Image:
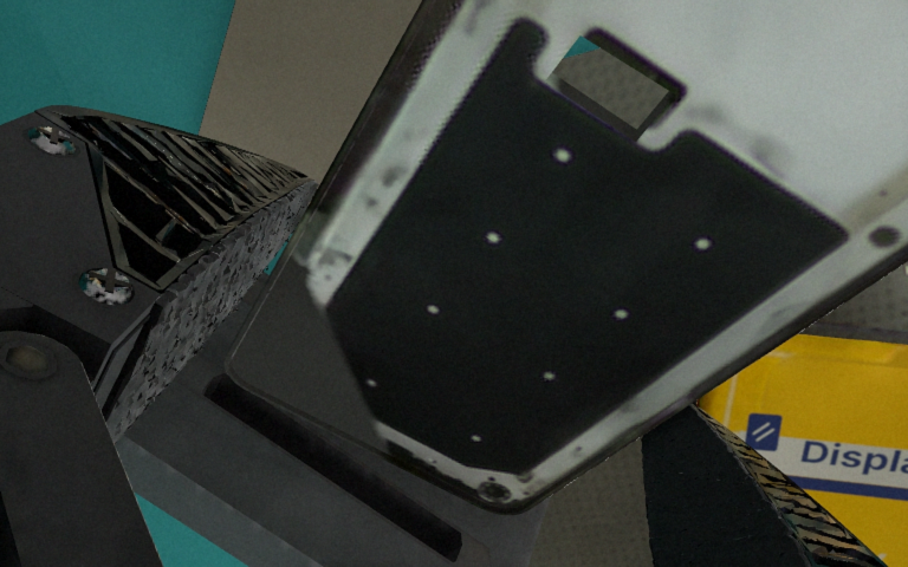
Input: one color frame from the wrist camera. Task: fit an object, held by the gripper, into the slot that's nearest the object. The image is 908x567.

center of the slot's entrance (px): [337, 467]
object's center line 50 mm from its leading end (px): [479, 334]
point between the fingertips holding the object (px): [491, 288]
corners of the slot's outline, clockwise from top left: [219, 369], [465, 536], [454, 563], [200, 393]
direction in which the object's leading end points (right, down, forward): [-0.48, 0.56, 0.68]
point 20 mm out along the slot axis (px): [366, 437]
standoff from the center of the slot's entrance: 33 mm
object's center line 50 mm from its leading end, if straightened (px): [477, 338]
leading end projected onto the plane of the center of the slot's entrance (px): [321, 495]
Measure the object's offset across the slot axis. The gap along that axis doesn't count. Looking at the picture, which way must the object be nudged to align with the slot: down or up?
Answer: Up
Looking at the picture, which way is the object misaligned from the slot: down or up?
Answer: Down
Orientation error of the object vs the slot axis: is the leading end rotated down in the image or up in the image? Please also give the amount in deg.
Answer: down, 1°
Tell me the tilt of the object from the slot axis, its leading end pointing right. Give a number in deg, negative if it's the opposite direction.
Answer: -1
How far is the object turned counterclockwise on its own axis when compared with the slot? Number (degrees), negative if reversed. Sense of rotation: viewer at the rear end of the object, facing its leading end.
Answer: 9
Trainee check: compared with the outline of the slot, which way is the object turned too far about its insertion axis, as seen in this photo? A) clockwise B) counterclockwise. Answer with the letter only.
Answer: B
